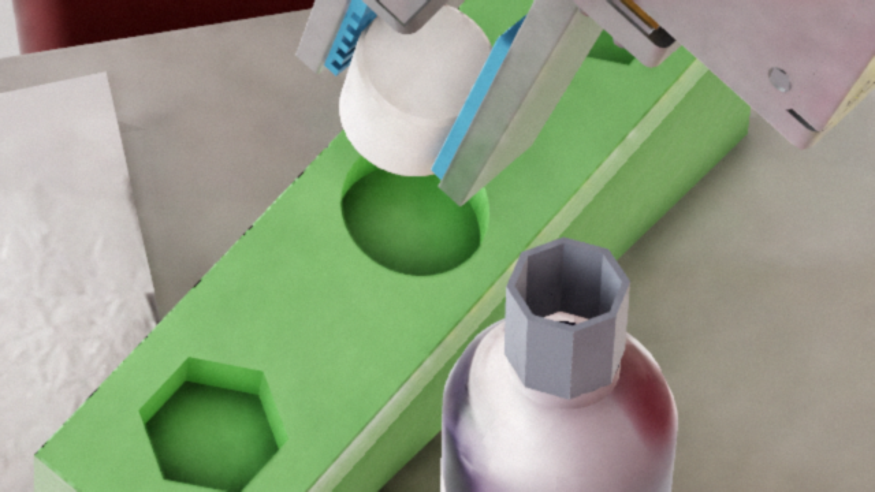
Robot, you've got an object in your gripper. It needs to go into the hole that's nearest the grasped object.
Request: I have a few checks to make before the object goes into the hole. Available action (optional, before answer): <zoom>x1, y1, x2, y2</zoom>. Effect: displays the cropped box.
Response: <zoom>230, 0, 580, 350</zoom>
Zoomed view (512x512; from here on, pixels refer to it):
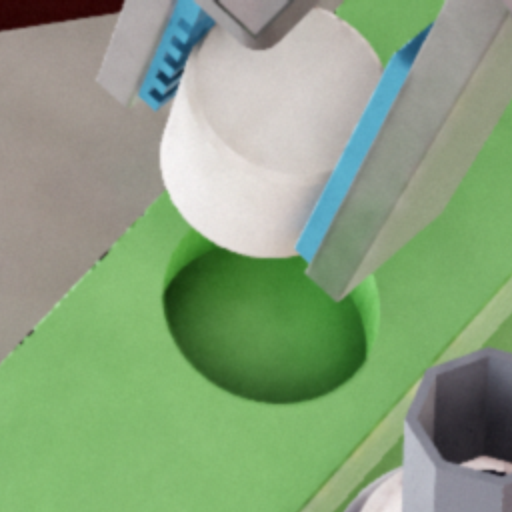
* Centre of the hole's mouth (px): (271, 302)
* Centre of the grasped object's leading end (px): (260, 166)
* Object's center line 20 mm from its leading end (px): (285, 99)
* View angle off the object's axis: 28°
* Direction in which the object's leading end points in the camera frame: [-0.17, 0.40, 0.90]
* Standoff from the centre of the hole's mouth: 32.1 mm
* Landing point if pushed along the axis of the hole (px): (234, 263)
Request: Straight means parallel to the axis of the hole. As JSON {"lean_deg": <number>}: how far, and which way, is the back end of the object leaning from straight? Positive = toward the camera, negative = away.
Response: {"lean_deg": -2}
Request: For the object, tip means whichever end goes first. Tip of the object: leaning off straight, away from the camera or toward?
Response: Toward
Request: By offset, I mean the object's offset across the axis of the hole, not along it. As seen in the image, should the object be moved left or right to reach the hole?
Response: Right
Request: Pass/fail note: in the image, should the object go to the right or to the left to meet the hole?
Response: To the right
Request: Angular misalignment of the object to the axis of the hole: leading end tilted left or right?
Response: Left
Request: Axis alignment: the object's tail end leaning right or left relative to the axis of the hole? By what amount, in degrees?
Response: Right, 3°
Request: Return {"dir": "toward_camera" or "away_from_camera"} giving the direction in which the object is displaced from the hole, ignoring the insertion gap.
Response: {"dir": "away_from_camera"}
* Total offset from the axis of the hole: 7.7 mm
